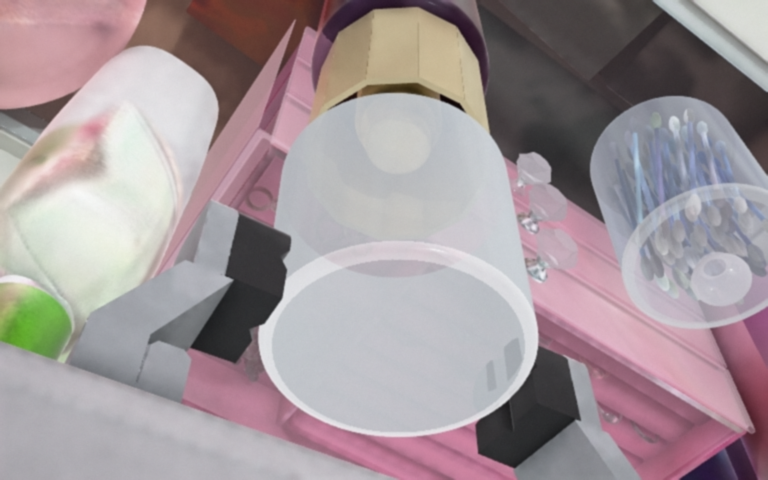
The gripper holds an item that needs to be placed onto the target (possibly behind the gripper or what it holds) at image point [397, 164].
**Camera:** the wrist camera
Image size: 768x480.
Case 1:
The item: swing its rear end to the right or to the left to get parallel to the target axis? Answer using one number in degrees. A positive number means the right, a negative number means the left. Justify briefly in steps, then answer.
Leading end at (394, 192)
30 mm back along its center line: (395, 288)
If it were straight, that would be at (390, 278)
The difference has a component of 4.7 px to the right
At about 5.39 px/mm, that's 4.7 / 5.39 = 0.9 mm
Its rear end leans asin(0.9 / 30) = 2° that way, so its leading end points to the left
Answer: -2

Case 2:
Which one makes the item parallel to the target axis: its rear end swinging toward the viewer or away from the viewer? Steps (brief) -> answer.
If it were straight, the item would be seen about 32° from end-on
It's seen about 37° from end-on
Its rear end leans 37 - 32 = 5° away from the viewer, so its leading end points toward the viewer
Answer: toward

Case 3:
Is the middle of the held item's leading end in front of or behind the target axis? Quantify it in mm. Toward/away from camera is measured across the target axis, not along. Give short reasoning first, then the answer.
Leading end at (394, 192), target at (397, 164)
Gap along the axis ≈ 11.7 mm
Pushed straight on, it lands at (395, 165)
Its miss has a component of 1.7 px away from the viewer
Scale that way ≈ 3.84 px/mm
Offset = 1.7 / 3.84 = 0.4 mm
Answer: behind, 0.4 mm

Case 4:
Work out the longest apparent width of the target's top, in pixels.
188 px

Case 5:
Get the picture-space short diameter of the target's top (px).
163 px

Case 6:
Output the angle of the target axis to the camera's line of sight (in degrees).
30°

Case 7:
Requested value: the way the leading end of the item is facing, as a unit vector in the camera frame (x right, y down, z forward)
[0.01, -0.64, 0.77]

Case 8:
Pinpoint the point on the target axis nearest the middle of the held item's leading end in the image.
(396, 191)
